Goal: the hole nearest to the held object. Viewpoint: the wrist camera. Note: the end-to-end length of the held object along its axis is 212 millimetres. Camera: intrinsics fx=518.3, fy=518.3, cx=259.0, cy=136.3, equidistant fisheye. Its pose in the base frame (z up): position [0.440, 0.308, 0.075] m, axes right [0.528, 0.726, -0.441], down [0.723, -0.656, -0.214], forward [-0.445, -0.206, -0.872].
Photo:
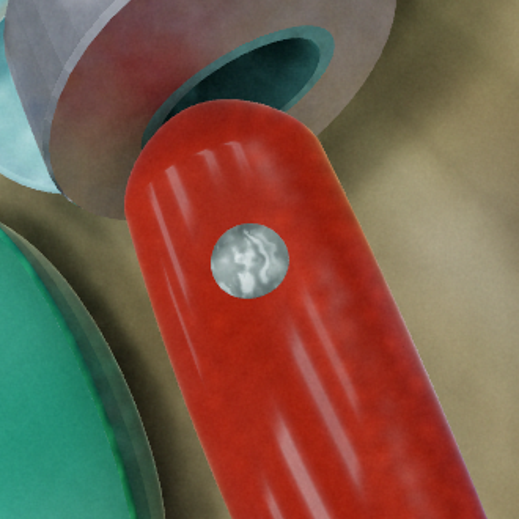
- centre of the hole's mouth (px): [242, 98]
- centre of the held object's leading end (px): [196, 108]
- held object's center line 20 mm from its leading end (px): [275, 314]

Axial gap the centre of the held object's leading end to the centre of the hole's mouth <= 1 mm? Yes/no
yes
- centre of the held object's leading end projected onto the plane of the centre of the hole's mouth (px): [194, 105]
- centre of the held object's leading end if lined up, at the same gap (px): [244, 101]

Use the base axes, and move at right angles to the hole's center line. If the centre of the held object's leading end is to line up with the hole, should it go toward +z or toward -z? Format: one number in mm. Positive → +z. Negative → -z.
-5

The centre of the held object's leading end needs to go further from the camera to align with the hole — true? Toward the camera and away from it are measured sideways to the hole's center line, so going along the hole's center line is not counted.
yes

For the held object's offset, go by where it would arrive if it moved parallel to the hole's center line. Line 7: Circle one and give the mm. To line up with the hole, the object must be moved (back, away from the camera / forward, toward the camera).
Back, away from the camera, 4 mm

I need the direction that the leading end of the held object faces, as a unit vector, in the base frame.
[-0.98, 0.17, -0.09]

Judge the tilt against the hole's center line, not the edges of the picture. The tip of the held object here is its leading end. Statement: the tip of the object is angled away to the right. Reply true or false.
true

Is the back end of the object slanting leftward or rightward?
It slants leftward.

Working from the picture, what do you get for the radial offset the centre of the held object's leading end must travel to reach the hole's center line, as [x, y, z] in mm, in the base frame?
[0.0, 3.0, -4.9]
